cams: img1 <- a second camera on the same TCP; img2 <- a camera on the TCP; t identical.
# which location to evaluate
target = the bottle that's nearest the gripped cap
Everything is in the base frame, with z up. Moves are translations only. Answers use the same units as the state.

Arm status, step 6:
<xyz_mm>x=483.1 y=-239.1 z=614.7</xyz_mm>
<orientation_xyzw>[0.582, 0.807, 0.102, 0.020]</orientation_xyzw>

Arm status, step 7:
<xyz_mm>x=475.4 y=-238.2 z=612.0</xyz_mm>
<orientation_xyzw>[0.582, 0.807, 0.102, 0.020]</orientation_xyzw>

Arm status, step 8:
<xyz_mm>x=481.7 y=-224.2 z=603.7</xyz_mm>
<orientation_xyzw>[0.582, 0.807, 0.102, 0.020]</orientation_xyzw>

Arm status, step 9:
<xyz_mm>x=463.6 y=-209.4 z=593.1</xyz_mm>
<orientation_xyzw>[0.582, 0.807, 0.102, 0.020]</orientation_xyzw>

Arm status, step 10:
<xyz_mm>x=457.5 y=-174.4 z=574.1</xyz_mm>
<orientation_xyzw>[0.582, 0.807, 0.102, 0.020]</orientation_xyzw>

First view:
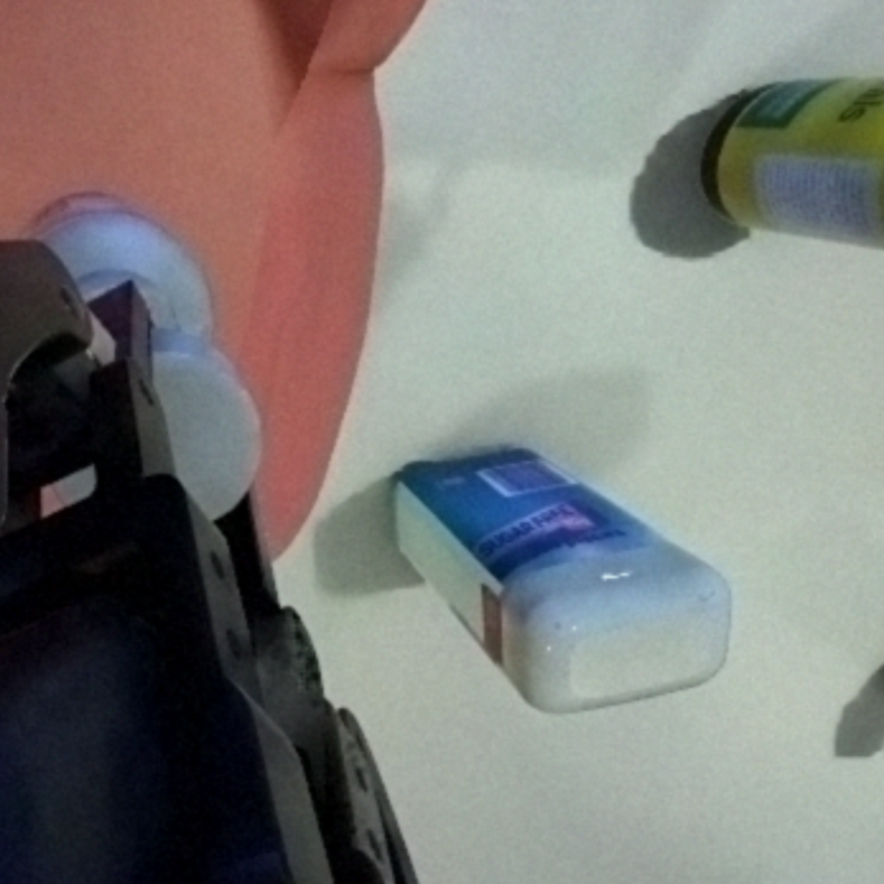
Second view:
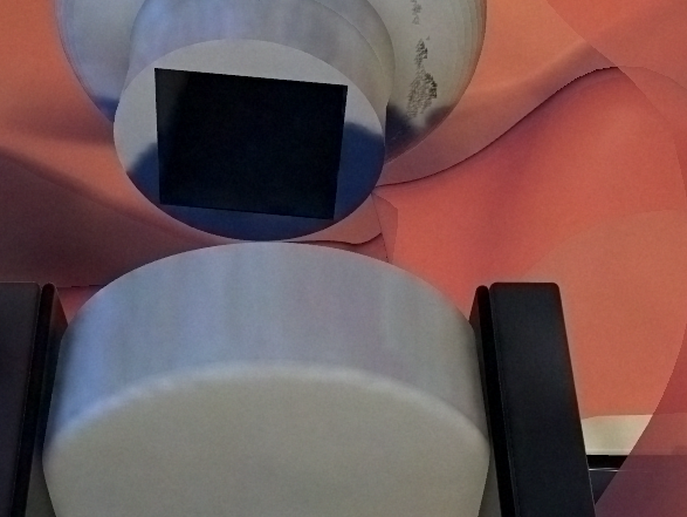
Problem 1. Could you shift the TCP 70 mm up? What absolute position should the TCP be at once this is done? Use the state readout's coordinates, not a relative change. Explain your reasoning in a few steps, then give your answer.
Now at x=457.5 y=-174.4 z=574.1
Move by x=0.0 y=0.0 z=70.0
x: 457.5 + 0.0 = 457.5
y: -174.4 + 0.0 = -174.4
z: 574.1 + 70.0 = 644.1
So: x=457.5 y=-174.4 z=644.1
